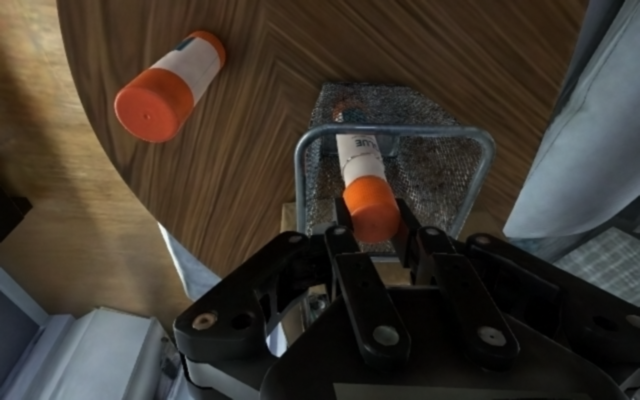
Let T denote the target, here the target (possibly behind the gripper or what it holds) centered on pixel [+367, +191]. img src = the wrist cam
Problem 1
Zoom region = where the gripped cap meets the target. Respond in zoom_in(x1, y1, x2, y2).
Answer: zoom_in(300, 150, 400, 250)
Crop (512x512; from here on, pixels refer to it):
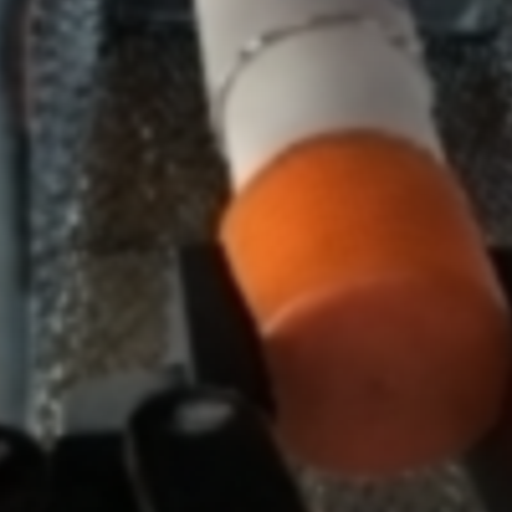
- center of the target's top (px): (346, 213)
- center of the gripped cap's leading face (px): (344, 240)
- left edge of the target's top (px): (241, 238)
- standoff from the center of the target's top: 3.8 mm
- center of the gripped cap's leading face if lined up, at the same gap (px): (351, 235)
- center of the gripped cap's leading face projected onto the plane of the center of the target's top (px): (338, 218)
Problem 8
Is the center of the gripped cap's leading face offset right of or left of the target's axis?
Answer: left
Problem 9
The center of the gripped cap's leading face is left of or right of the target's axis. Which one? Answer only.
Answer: left
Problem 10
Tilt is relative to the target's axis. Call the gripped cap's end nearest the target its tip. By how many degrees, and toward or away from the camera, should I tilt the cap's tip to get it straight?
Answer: 5.6 degrees, toward the camera.
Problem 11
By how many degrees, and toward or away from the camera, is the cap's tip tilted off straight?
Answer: 5.6 degrees, away from the camera.
